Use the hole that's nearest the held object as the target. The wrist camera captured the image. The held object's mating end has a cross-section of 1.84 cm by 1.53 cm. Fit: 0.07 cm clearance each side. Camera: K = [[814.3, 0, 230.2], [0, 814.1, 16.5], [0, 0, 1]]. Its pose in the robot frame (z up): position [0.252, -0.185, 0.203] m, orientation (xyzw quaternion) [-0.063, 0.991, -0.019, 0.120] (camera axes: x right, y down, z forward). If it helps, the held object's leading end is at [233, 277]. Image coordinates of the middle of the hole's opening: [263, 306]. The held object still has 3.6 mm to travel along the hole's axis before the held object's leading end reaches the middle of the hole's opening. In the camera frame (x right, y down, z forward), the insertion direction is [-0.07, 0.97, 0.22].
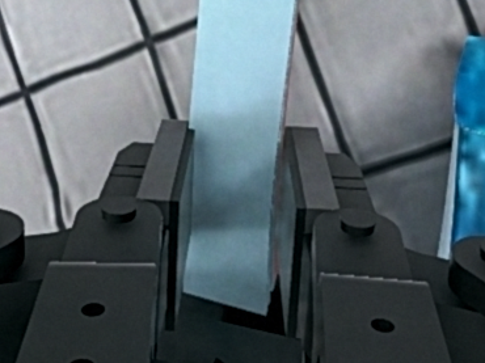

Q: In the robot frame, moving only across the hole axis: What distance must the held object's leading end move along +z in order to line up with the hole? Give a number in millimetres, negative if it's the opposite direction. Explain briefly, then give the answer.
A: Move right ≈ 6.6 mm, along [-0.98, -0.05, -0.19]
Move to the far side ≈ -3.5 mm, along [0.20, -0.24, -0.95]
z: 6.6 × -0.19 + -3.5 × -0.95 = 2.1 mm
Final answer: +2.1
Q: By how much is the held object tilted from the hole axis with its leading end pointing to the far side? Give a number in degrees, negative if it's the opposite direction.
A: +12
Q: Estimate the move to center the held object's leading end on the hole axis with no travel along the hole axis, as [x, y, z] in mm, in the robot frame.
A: [-7.1, 0.5, 2.1]
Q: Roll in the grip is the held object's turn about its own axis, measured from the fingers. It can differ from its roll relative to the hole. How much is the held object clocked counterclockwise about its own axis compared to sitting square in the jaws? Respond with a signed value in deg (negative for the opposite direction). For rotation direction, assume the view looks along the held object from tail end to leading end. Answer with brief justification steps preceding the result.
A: Across its leading end, its midline runs from [192, 266] to [275, 288]
Square in the fingers, that would run from [190, 274] to [277, 279]
So it's rolled about 17° clockwise
Final answer: -17
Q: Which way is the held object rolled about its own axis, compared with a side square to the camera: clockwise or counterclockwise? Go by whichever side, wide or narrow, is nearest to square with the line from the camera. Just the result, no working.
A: Clockwise
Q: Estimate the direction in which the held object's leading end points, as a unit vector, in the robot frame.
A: [0.04, 0.90, -0.44]
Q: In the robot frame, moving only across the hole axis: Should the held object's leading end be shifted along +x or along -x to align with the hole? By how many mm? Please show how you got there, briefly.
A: Move right ≈ 6.6 mm, along [-0.98, -0.05, -0.19]
Move to the far side ≈ -3.5 mm, along [0.20, -0.24, -0.95]
x: 6.6 × -0.98 + -3.5 × 0.2 = -7.2 mm
Final answer: -x, 7.2 mm
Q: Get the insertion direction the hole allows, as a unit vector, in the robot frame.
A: [0.00, 0.97, -0.25]
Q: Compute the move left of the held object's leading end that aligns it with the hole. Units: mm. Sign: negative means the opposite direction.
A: -6.6
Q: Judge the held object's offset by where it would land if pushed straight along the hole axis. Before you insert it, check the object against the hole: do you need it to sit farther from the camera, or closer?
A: Closer
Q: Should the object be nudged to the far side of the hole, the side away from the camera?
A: No
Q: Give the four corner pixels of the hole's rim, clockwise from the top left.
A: [228, 275], [318, 295], [303, 340], [204, 317]
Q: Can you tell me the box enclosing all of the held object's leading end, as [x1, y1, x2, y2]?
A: [179, 243, 285, 315]
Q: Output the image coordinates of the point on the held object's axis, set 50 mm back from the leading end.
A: [248, 60]
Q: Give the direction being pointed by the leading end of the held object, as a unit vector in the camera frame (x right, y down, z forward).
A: [-0.05, 0.91, 0.41]
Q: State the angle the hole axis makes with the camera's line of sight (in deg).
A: 58°
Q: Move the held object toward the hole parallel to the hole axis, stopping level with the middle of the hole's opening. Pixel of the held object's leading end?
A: [232, 293]
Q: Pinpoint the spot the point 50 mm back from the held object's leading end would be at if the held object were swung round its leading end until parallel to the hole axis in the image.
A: [251, 40]
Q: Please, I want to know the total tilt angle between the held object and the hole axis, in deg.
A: 12°
